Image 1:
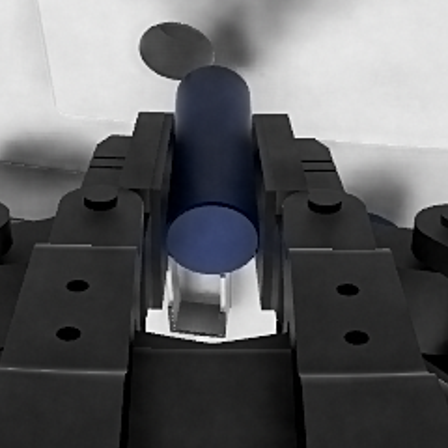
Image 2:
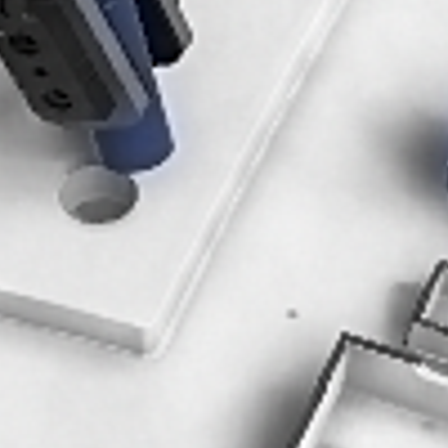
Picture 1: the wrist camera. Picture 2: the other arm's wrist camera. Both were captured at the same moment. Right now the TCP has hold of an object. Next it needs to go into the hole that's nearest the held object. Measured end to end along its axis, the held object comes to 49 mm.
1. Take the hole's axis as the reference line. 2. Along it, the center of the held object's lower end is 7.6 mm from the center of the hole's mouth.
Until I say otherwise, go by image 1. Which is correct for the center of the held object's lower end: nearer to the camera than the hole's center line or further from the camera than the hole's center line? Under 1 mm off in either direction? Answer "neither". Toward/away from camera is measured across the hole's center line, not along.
Further
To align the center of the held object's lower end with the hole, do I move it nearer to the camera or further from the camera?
Nearer
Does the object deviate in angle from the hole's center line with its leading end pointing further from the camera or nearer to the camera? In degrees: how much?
16° further
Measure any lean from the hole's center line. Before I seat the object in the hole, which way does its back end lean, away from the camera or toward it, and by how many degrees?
Toward the camera, by 16 degrees.
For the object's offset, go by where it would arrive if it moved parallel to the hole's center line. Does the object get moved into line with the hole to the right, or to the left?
left
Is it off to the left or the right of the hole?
right
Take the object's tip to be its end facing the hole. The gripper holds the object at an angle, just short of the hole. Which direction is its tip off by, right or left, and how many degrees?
Left, 5 degrees
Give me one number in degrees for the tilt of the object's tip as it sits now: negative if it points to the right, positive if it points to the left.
+5°
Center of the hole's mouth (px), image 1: (176,52)
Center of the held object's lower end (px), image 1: (213,97)
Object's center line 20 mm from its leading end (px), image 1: (212,147)
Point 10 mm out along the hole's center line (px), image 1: (168,82)
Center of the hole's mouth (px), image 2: (98,194)
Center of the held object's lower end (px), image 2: (136,152)
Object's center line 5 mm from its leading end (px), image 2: (132,136)
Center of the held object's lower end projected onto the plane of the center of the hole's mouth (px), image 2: (137,170)
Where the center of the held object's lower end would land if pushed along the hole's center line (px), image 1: (217,73)
